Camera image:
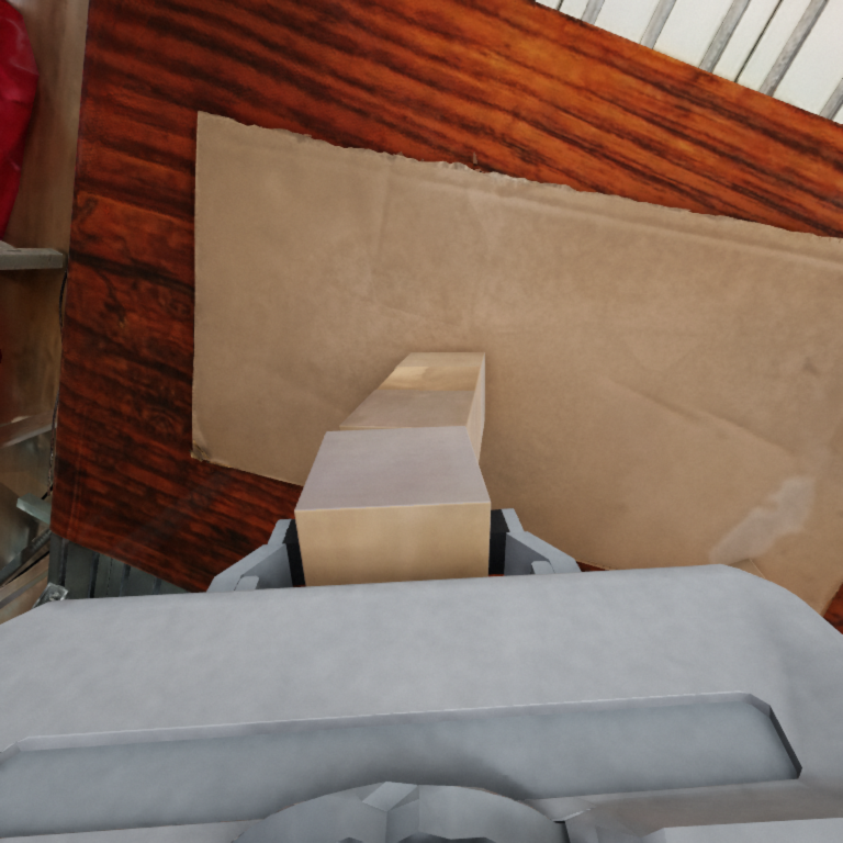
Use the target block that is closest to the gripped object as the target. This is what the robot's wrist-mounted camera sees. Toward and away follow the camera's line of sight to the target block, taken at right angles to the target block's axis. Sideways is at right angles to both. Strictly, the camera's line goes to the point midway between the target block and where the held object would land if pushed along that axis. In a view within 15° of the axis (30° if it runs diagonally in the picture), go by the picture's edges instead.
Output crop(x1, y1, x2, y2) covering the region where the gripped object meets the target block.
crop(310, 380, 580, 650)
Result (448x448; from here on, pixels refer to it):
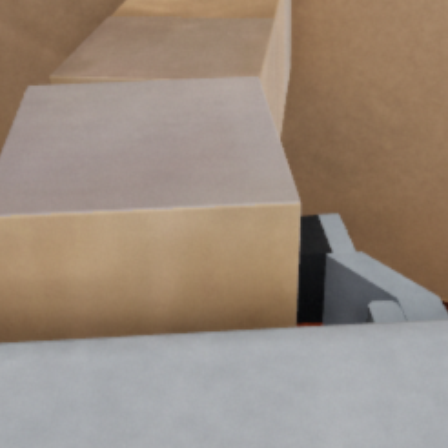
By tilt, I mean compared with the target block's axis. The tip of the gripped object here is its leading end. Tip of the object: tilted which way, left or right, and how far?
12° to the left
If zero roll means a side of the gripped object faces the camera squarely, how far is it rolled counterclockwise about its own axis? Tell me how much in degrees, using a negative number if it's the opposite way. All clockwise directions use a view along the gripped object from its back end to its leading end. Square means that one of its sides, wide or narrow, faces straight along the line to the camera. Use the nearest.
4
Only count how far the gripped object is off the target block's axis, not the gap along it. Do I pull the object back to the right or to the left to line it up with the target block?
right
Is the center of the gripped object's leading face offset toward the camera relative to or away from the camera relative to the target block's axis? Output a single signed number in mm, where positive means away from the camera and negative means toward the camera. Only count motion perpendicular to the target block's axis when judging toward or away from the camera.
-3.3
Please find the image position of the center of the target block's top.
(157, 180)
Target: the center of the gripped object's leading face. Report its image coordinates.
(148, 184)
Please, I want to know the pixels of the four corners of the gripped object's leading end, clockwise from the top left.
(26, 83), (258, 75), (256, 274), (49, 282)
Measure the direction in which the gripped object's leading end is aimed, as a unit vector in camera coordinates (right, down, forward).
[-0.03, -0.38, 0.93]
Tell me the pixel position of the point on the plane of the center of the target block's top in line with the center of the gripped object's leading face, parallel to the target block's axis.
(156, 168)
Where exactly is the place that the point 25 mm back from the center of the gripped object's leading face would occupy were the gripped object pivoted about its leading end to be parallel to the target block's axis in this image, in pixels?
(124, 236)
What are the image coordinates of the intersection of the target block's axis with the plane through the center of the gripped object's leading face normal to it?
(150, 197)
